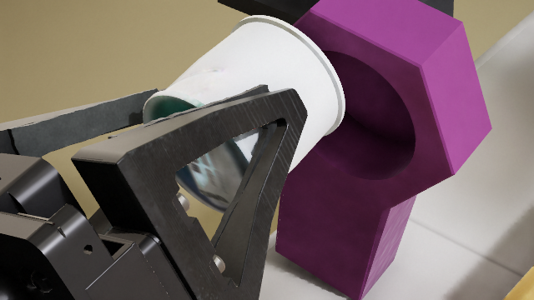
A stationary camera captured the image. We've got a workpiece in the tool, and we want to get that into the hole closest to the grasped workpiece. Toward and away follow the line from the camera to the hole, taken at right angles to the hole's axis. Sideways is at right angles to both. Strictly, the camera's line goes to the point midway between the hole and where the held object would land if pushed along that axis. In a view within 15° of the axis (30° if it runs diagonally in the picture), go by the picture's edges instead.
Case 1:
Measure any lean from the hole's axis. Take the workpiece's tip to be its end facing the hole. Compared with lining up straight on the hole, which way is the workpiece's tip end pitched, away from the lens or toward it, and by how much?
Toward the lens, 5°

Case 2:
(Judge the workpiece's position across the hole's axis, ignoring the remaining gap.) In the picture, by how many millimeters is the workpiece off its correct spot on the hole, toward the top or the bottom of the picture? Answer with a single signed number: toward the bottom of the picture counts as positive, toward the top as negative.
-24 mm

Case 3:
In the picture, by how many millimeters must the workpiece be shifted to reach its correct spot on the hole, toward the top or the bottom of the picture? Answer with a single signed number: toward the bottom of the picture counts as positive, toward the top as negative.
+24 mm

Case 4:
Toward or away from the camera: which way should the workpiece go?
Toward the camera

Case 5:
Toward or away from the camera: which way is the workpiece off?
Away from the camera

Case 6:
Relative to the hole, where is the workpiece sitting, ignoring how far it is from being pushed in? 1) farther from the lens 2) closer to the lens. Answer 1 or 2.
1
